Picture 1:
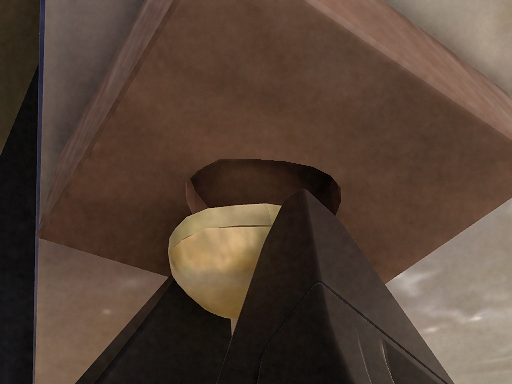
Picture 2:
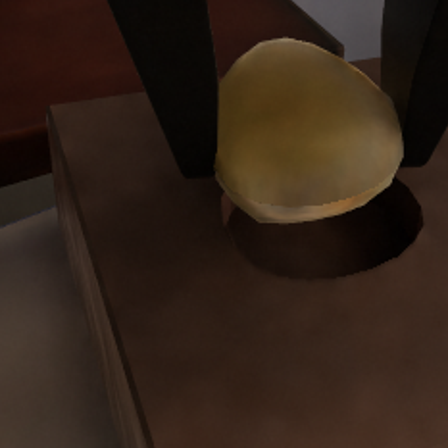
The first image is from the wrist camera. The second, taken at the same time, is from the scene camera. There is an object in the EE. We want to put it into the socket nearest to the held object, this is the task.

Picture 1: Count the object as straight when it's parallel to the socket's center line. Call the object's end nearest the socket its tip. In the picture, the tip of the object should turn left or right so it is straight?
right
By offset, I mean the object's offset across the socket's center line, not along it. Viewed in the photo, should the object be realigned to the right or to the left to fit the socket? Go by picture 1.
Right
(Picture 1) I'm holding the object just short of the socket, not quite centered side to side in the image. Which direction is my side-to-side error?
Leftward.
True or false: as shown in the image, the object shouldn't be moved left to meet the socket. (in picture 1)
True
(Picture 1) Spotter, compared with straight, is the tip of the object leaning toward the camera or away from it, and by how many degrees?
Toward the camera, 6°
